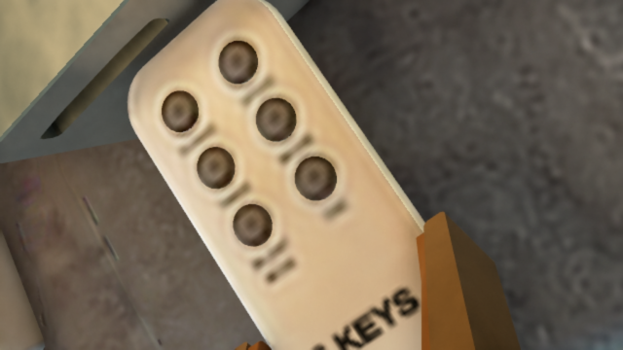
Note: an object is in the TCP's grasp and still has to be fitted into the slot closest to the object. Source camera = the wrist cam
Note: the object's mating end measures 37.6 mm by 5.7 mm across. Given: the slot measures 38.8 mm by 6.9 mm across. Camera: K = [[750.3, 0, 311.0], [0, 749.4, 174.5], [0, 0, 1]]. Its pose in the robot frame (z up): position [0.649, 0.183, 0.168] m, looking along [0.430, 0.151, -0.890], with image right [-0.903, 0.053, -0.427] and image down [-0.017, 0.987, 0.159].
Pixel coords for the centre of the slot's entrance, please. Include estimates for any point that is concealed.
[101, 81]
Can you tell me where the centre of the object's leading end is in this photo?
[180, 36]
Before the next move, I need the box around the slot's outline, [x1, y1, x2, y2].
[41, 18, 168, 138]
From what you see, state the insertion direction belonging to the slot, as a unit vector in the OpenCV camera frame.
[-0.57, -0.81, 0.13]
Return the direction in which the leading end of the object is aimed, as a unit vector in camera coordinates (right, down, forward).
[-0.55, -0.82, 0.16]
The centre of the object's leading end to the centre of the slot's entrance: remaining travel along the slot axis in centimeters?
0.26 cm
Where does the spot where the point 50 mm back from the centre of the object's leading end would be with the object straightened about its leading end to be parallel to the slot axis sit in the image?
[327, 248]
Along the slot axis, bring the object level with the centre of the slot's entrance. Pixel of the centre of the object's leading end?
[173, 25]
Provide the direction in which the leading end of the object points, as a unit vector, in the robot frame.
[0.58, -0.82, -0.04]
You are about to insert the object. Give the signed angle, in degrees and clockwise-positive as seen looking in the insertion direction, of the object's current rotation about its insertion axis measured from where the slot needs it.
+6.9°
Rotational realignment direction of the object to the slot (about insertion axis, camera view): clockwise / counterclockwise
counterclockwise
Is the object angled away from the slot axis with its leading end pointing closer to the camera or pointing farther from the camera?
farther
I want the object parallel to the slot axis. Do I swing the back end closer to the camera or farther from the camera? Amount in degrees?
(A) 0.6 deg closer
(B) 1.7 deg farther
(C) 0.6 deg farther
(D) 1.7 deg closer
B
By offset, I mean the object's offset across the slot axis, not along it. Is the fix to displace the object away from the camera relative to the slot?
Yes
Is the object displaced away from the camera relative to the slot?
No
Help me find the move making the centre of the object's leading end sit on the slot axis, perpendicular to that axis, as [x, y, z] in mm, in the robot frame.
[14.2, 10.1, 5.8]
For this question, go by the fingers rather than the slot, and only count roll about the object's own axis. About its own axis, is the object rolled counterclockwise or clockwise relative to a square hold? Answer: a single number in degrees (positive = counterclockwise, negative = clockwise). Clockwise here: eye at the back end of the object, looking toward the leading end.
-6.4
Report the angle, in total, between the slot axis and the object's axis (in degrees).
2.1 deg
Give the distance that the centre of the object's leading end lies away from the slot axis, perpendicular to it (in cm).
1.83 cm
